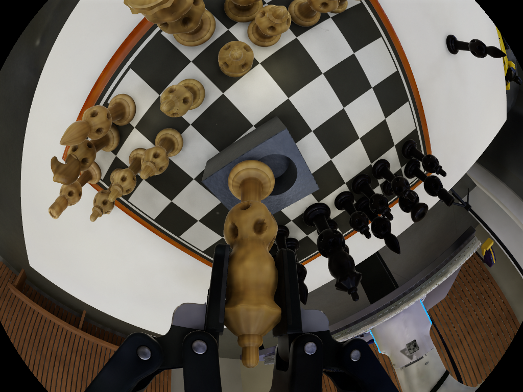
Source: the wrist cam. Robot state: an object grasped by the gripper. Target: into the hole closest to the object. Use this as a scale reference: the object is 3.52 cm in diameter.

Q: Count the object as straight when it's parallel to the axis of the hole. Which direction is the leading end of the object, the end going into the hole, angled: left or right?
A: right
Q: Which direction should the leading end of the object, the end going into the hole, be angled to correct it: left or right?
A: left
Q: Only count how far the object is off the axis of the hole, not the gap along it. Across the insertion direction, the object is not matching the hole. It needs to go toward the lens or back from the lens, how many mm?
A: Back from the lens, 4.4 mm.
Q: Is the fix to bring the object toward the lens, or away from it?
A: Away from the lens, 4.4 mm.
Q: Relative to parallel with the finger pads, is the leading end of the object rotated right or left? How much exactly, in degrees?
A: 0 degrees
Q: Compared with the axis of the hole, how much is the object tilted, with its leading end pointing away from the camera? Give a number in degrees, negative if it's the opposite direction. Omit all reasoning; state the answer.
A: 1
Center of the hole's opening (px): (274, 176)
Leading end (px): (251, 179)
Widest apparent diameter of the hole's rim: 48 px
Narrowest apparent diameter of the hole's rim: 41 px
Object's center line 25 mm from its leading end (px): (251, 199)
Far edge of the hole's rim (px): (277, 194)
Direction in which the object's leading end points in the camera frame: [-0.04, -0.58, 0.82]
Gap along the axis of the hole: 4.7 mm
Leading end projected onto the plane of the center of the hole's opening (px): (251, 176)
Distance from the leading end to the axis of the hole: 18.3 mm
